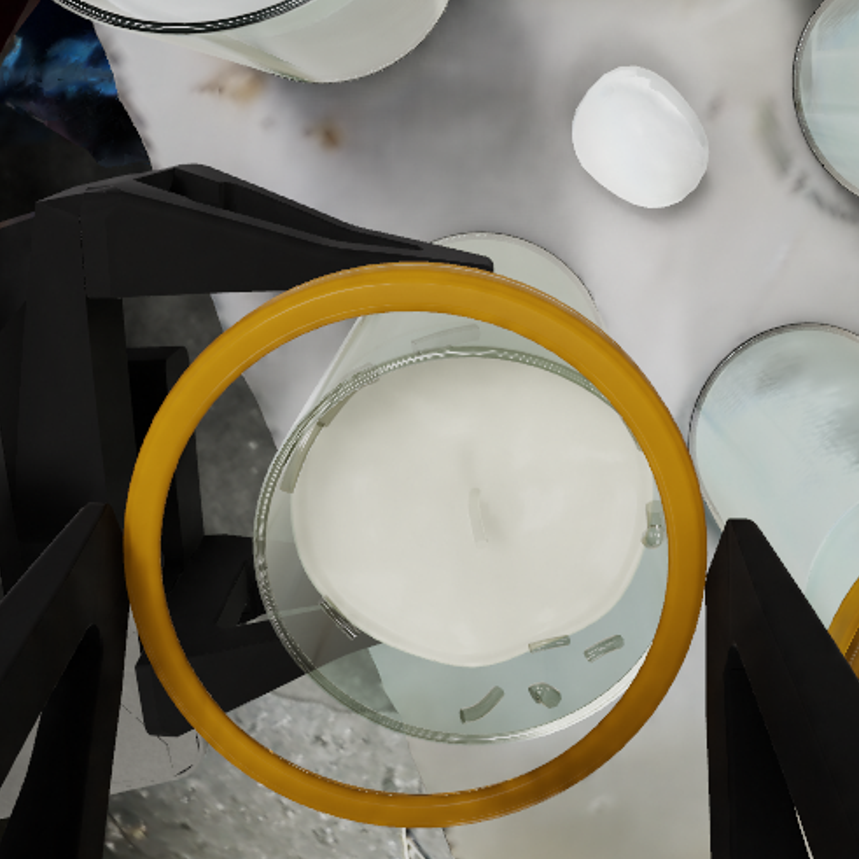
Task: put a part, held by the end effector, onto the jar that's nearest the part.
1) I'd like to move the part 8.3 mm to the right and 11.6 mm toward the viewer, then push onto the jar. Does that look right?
Not yet. That move goes the wrong way. Swing the part's back end 7° away from the viewer, pivoting on its leading end. Move the part 8.3 mm to the right and 11.6 mm away from the viewer. Then push it straight on.
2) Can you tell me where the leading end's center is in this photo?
(414, 553)
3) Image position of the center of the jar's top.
(471, 563)
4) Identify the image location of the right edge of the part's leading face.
(695, 582)
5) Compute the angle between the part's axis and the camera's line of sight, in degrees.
17
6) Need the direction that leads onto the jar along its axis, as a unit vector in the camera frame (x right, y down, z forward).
[0.05, -0.44, 0.90]
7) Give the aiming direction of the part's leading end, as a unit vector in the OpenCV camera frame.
[0.02, -0.33, 0.94]
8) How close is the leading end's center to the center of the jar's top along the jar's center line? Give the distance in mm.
23.9 mm
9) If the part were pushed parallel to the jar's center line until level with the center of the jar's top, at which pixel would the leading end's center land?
(425, 489)
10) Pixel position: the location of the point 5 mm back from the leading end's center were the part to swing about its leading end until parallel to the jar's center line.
(411, 569)
